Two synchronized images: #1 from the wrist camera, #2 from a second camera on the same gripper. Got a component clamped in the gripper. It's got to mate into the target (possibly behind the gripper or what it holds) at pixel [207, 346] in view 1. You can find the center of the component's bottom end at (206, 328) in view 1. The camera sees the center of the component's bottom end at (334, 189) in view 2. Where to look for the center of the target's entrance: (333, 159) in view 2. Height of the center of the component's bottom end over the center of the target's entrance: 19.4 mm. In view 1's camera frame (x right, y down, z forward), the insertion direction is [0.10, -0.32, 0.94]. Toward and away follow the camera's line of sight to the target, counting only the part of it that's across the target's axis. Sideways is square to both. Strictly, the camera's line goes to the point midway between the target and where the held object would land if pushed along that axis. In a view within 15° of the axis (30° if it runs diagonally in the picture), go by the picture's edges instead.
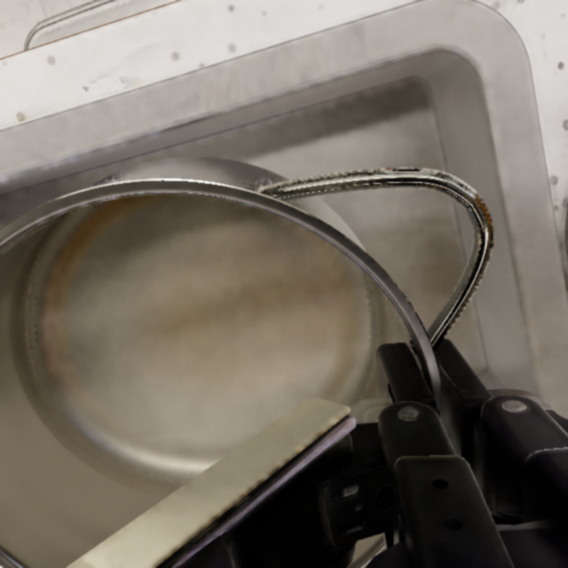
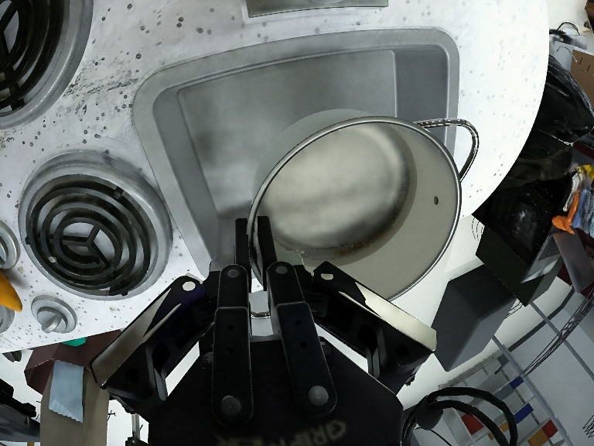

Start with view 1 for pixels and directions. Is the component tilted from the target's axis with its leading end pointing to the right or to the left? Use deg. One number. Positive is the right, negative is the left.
-7.3

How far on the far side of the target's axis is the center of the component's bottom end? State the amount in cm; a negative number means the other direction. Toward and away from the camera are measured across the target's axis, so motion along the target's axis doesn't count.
-1.6

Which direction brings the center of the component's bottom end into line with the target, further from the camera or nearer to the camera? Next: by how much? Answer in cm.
Further, 1.6 cm
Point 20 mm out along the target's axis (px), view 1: (195, 370)
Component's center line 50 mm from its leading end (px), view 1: (187, 412)
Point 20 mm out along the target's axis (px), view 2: (344, 169)
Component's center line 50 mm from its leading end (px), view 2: (359, 225)
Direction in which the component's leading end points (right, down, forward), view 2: [-0.18, -0.51, 0.84]
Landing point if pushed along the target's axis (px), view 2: (324, 177)
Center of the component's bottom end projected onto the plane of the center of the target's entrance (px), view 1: (217, 307)
